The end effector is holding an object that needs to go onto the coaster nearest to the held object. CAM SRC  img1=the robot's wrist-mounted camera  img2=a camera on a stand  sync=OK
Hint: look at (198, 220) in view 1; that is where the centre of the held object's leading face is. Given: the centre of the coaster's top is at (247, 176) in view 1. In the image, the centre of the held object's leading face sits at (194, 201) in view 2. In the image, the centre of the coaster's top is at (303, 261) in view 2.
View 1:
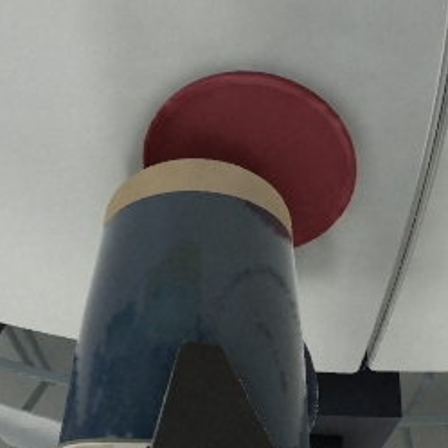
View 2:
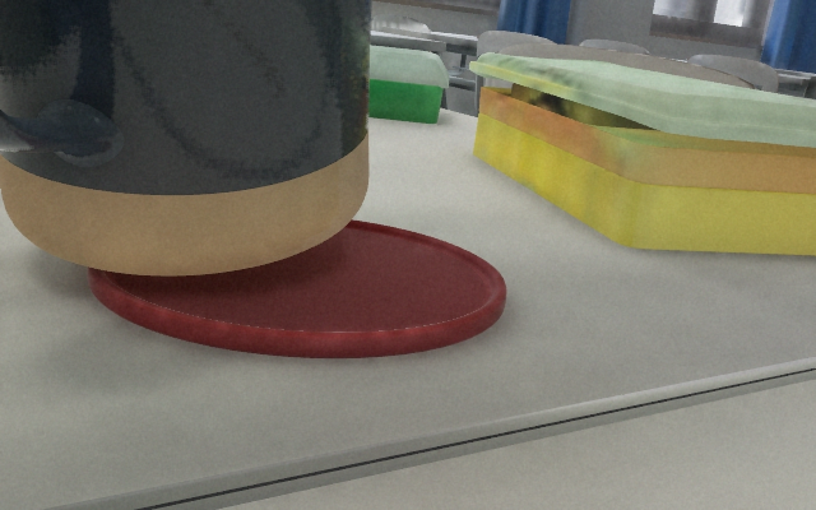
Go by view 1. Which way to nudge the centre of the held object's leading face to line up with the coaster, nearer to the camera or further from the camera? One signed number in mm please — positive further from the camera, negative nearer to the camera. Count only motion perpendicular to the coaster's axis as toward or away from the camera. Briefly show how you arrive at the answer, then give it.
View 1: leading end at (198, 220), coaster at (247, 176)
View 2: leading end at (194, 201), coaster at (303, 261)
Let g be the gap along the axis, d the offset away from view 1's camera, and s the offset to the right in view 1
s ≈ -15.4 mm
In view 1 it looks 22.6 mm out along the axis: 0.59 g + 0.81 d + 0.06 s = 22.6
In view 2 it looks 11.6 mm out along the axis: 0.96 g - 0.07 d - 0.27 s = 11.6
Solving: g = 9.4 mm, d = 22.2 mm
Answer: -22.2
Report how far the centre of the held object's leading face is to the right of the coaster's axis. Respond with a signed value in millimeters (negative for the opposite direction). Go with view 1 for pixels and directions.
-15.4
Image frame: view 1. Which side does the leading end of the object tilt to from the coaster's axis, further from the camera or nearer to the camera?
nearer
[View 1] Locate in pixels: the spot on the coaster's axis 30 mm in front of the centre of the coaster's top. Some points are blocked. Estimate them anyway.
(237, 224)
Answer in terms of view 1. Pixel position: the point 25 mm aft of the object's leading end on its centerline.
(195, 269)
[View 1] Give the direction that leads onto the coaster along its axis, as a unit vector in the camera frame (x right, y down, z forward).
[0.20, -0.57, 0.80]
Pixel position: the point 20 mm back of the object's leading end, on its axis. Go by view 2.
(188, 116)
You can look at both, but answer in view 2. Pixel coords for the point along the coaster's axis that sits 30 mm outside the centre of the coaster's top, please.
(313, 125)
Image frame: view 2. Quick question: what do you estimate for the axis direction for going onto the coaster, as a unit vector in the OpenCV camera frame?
[-0.10, 0.96, 0.26]
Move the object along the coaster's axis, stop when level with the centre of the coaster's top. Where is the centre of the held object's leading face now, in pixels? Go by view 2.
(193, 241)
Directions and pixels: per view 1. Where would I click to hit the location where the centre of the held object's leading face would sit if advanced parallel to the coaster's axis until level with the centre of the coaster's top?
(202, 207)
